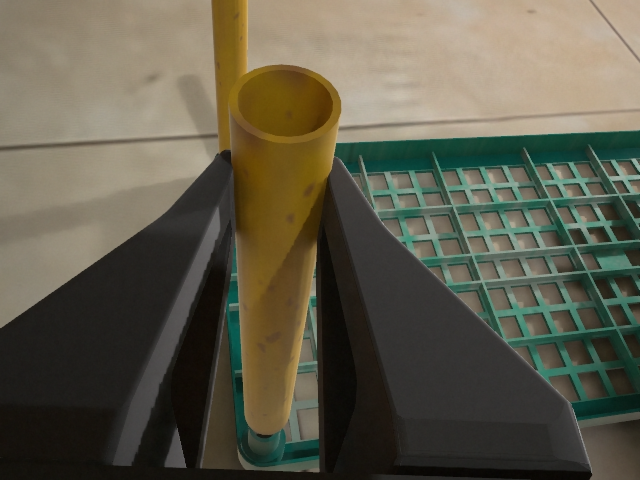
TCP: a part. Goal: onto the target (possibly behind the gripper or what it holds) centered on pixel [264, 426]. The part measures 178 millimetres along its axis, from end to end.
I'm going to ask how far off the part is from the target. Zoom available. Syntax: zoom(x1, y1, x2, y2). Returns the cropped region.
zoom(200, 320, 360, 480)
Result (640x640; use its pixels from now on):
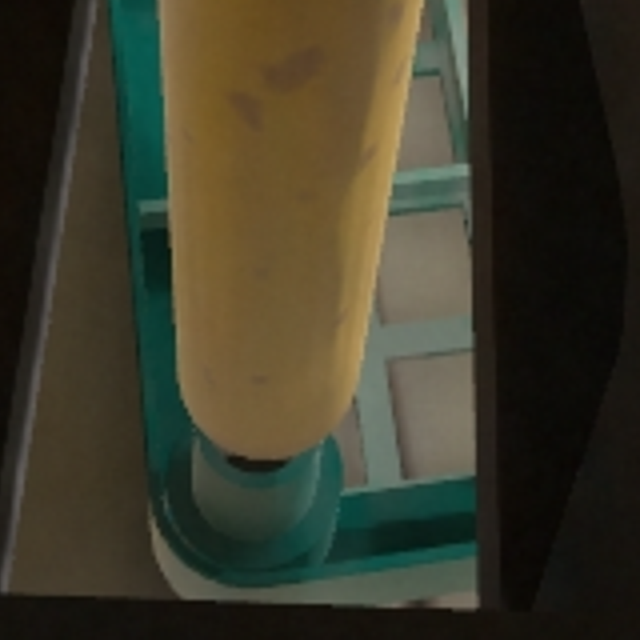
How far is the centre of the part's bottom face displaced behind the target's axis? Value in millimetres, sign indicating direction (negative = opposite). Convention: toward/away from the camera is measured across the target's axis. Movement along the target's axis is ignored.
-5
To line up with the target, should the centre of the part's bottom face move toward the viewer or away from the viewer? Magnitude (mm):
Away, 5 mm
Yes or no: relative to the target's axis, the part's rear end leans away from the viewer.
No
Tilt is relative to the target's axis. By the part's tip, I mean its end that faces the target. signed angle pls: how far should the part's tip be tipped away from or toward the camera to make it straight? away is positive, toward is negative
-1.9°
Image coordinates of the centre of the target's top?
[259, 424]
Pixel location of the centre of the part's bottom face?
[269, 367]
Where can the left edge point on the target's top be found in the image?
[195, 419]
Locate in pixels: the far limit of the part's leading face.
[277, 279]
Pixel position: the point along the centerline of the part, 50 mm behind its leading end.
[278, 200]
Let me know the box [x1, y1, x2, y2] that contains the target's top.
[196, 362, 323, 489]
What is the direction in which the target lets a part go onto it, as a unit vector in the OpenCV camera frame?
[-0.11, 0.58, 0.81]
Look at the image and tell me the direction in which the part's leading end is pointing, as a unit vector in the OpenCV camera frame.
[-0.10, 0.55, 0.83]
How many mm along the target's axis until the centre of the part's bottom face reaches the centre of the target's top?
35 mm
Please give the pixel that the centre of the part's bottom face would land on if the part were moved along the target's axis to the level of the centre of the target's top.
[259, 463]
